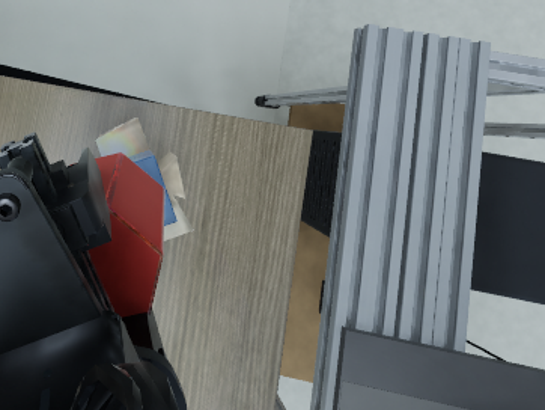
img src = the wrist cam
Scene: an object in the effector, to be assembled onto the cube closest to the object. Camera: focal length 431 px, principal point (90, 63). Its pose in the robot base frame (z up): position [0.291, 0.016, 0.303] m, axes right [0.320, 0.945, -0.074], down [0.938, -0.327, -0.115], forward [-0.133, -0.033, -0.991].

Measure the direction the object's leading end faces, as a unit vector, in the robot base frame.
[-0.26, 0.21, -0.94]
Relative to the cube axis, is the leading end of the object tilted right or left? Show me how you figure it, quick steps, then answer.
Leading end at (111, 202)
30 mm back along its center line: (99, 248)
If it were straight, that would be at (109, 220)
The difference has a component of 9.9 px left
At about 3.0 px/mm, that's 9.9 / 3.0 = 3.3 mm
Its tail end leans asin(3.3 / 30) = 6° that way, so its leading end points right
=> Right
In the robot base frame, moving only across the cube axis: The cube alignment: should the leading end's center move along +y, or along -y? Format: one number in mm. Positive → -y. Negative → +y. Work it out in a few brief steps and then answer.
Move right ≈ 9.0 mm, along [0.32, 0.95, 0.00]
Move toward the bottom of the picture ≈ 1.9 mm, along [0.95, -0.32, 0.00]
y: 9.0 × 0.95 + 1.9 × -0.32 = 7.9 mm
=> -7.9
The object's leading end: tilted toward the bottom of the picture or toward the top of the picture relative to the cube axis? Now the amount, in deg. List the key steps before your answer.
Leading end at (111, 202)
30 mm back along its center line: (99, 248)
If it were straight, that would be at (109, 220)
The difference has a component of 29.7 px toward the bottom of the picture
At about 3.12 px/mm, that's 29.7 / 3.12 = 9.5 mm
Its tail end leans asin(9.5 / 30) = 18° that way, so its leading end points toward the top of the picture
=> 18° up
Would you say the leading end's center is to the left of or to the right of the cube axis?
Left
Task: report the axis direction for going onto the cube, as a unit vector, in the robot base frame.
[0.00, 0.00, -1.00]
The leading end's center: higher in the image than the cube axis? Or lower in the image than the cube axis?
Higher
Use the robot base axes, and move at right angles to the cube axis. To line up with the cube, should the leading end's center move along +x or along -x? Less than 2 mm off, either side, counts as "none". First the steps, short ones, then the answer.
Move right ≈ 9.0 mm, along [0.32, 0.95, 0.00]
Move toward the bottom of the picture ≈ 1.9 mm, along [0.95, -0.32, 0.00]
x: 9.0 × 0.32 + 1.9 × 0.95 = 4.7 mm
=> +x
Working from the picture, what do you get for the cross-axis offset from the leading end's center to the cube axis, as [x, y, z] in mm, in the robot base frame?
[4.7, 7.9, 0.0]
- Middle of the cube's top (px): (132, 199)
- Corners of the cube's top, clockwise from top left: (88, 176), (154, 154), (178, 222), (110, 244)
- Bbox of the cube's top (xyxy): [88, 154, 178, 244]
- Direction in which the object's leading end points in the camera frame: [0.18, -0.21, 0.96]
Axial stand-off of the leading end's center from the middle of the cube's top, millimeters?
Hard to tell when looking along the axis: roughly 13 to 34 mm. A side view would settle it.
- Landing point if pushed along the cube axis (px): (112, 194)
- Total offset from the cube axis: 9.2 mm
